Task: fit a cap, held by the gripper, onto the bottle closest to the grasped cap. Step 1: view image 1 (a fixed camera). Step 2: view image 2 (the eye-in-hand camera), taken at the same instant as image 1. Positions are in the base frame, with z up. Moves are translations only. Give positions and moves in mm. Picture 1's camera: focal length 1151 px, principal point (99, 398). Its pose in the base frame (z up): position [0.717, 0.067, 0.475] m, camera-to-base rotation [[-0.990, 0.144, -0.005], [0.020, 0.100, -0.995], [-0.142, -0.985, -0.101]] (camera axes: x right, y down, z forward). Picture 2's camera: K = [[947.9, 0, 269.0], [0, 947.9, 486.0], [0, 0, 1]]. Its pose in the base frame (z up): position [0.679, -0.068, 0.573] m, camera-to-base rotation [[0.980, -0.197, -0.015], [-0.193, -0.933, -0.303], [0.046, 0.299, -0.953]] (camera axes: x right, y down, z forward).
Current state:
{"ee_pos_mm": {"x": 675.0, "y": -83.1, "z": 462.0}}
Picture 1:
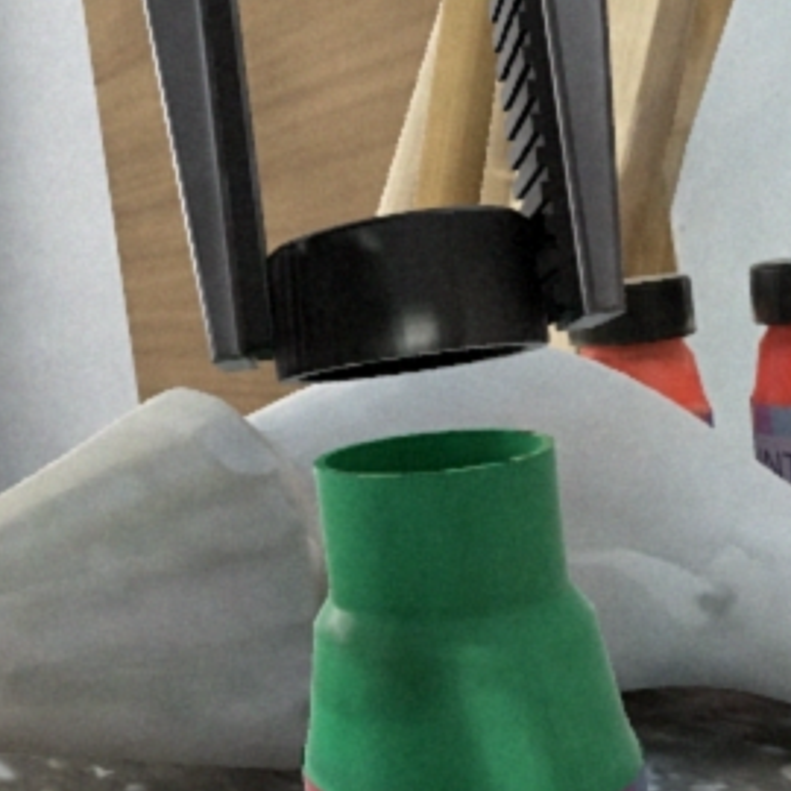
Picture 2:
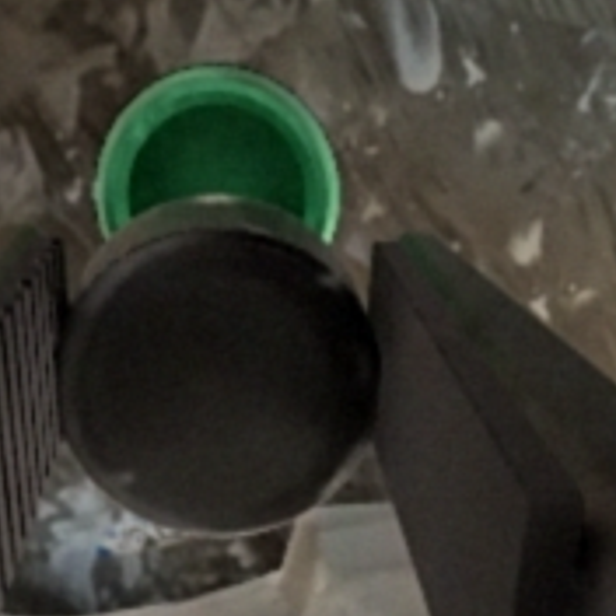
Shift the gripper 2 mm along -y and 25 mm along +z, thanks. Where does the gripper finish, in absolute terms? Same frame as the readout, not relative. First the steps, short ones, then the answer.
Now at {"x": 675.0, "y": -83.1, "z": 462.0}
Move by {"x": 0.0, "y": -2.0, "z": 25.0}
x: 675.0 + 0.0 = 675.0
y: -83.1 - 2.0 = -85.1
z: 462.0 + 25.0 = 487.0
Answer: {"x": 675.0, "y": -85.1, "z": 487.0}
